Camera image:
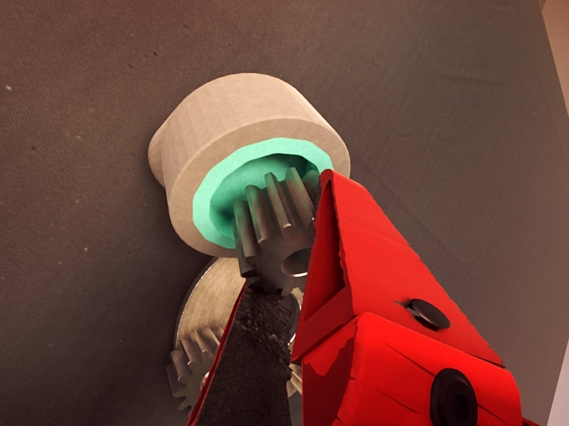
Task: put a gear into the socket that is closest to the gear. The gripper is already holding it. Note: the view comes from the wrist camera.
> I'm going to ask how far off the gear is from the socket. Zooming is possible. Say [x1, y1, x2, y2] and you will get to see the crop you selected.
[220, 70, 490, 340]
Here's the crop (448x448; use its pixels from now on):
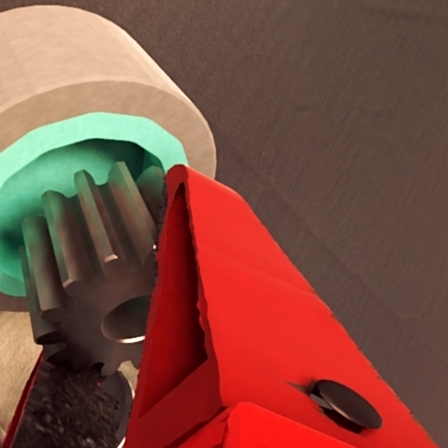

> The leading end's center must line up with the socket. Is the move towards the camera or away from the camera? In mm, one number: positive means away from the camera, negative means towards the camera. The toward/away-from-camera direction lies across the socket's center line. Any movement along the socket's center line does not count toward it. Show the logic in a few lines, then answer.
Leading end at (107, 234), socket at (81, 220)
Gap along the axis ≈ 6.5 mm
Pushed straight in, it lands at (97, 216)
Its miss has a component of 3.3 px away from the camera
Scale that way ≈ 2.63 px/mm
Offset = 3.3 / 2.63 = 1.3 mm
Answer: -1.3

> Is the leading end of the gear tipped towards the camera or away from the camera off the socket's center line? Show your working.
If it were straight, the gear would be seen about 52° from end-on
It's seen about 47° from end-on
Its tail end leans 52 - 47 = 5° towards the camera, so its leading end points away from the camera
Answer: Away
